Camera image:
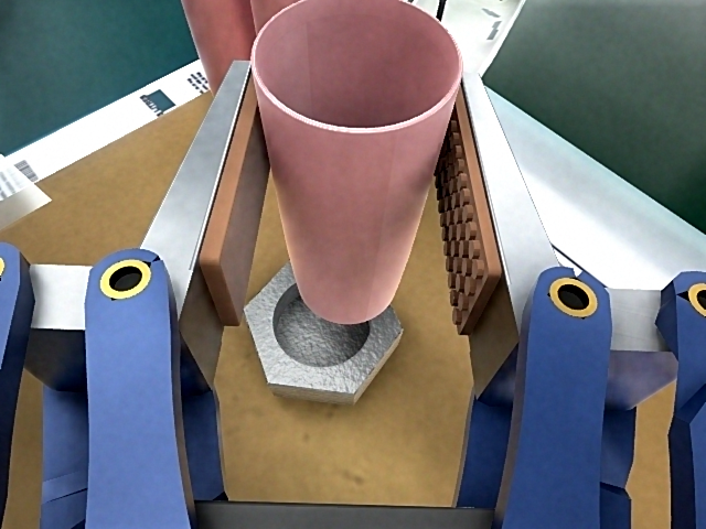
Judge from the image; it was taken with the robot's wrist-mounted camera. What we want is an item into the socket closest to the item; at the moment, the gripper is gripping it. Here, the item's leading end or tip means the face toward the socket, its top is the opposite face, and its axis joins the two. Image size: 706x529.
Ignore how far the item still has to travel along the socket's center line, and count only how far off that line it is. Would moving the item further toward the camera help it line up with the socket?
Yes

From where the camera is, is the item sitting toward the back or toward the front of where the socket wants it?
back

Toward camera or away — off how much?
8.5 mm away from the camera.

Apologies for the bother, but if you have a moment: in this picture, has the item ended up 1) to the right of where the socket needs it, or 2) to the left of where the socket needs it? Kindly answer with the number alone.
1

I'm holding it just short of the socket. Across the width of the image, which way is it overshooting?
To the right.
